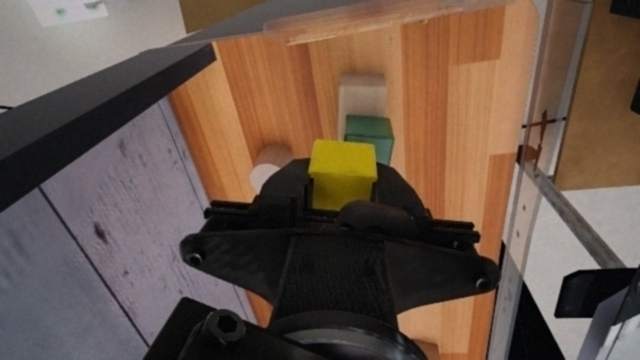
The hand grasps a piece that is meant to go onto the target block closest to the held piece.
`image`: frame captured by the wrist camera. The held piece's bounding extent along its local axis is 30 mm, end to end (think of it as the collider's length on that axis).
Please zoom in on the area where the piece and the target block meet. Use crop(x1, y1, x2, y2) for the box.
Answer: crop(260, 60, 430, 230)
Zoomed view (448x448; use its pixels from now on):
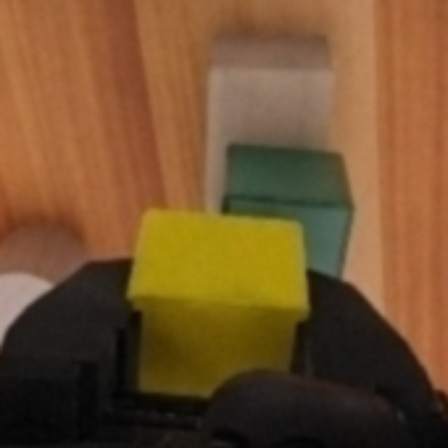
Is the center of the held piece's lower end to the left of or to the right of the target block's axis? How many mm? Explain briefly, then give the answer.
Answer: Leading end at (216, 277), target block at (281, 259)
Gap along the axis ≈ 25.5 mm
Pushed straight on, it lands at (220, 218)
Its miss has a component of 60.6 px to the left
Scale that way ≈ 4.65 px/mm
Offset = 60.6 / 4.65 = 13.0 mm
Final answer: 13.0 mm left
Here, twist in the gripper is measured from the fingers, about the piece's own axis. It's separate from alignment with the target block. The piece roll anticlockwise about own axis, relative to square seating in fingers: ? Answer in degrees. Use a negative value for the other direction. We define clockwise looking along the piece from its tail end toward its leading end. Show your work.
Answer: Across its leading end, its midline runs from (141, 271) to (292, 284)
Square in the fingers, that would run from (141, 272) to (292, 283)
So it's rolled about 1° clockwise
Final answer: -1
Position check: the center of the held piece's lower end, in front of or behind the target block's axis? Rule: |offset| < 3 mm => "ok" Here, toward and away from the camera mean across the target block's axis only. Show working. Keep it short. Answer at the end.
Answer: Leading end at (216, 277), target block at (281, 259)
Gap along the axis ≈ 25.5 mm
Pushed straight on, it lands at (220, 218)
Its miss has a component of 40.8 px toward the viewer
Scale that way ≈ 4.13 px/mm
Offset = 40.8 / 4.13 = 9.9 mm
Final answer: in front
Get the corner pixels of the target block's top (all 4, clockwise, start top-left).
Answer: (222, 194), (356, 205), (335, 319), (211, 308)
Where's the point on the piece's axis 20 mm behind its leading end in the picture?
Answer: (213, 337)
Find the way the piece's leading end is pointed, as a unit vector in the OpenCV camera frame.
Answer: [0.08, -0.55, 0.83]
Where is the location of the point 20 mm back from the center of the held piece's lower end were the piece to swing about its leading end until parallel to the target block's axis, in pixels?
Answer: (212, 335)
